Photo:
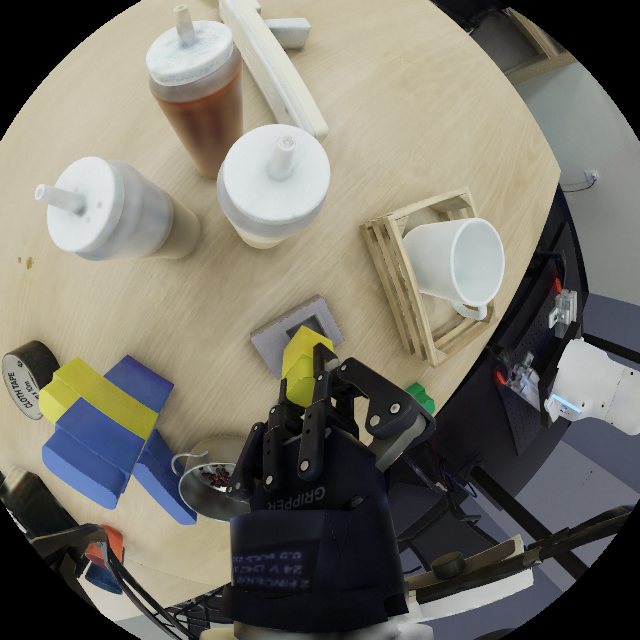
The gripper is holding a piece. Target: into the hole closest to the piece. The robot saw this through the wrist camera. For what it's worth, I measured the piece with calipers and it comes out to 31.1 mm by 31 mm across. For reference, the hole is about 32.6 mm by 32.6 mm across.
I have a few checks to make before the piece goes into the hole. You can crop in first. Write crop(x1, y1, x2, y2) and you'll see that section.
crop(240, 280, 380, 420)
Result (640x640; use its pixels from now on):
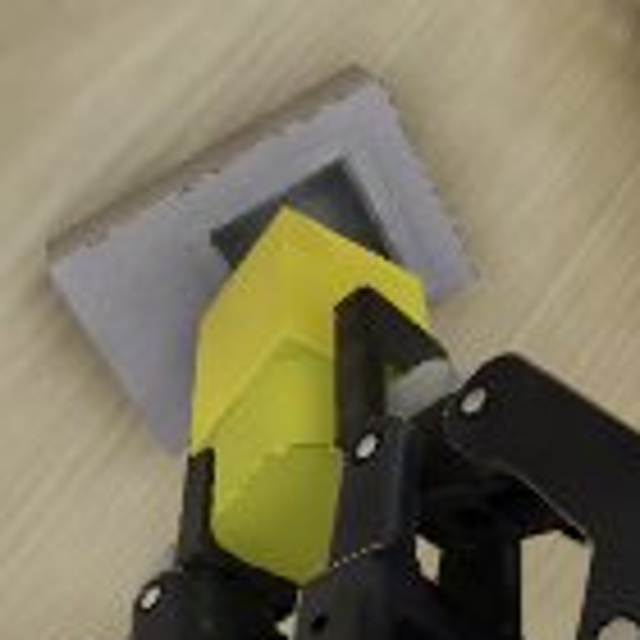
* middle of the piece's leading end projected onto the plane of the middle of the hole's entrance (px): (290, 271)
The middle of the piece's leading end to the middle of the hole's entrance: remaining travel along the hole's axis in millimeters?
Unclear from this far: about 0 to 24 mm. A closer look would settle it.
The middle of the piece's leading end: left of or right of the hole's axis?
left
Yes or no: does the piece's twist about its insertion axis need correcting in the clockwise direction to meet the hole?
Yes
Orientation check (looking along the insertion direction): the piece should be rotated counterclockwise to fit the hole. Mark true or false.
False
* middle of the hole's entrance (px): (313, 259)
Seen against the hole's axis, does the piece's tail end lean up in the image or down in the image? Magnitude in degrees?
16° down
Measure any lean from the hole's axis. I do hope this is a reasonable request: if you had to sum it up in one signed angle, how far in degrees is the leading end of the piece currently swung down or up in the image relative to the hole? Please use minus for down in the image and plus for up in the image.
+16°
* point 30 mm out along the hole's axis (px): (348, 308)
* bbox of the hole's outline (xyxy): [206, 154, 414, 360]
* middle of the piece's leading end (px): (309, 301)
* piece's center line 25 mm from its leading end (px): (312, 385)
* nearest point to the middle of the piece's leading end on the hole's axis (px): (334, 288)
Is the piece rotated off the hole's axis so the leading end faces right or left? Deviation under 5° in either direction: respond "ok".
right
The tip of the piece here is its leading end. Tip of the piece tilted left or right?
Right
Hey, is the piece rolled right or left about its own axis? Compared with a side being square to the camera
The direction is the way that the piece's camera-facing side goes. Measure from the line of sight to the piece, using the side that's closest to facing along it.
right
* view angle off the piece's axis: 36°
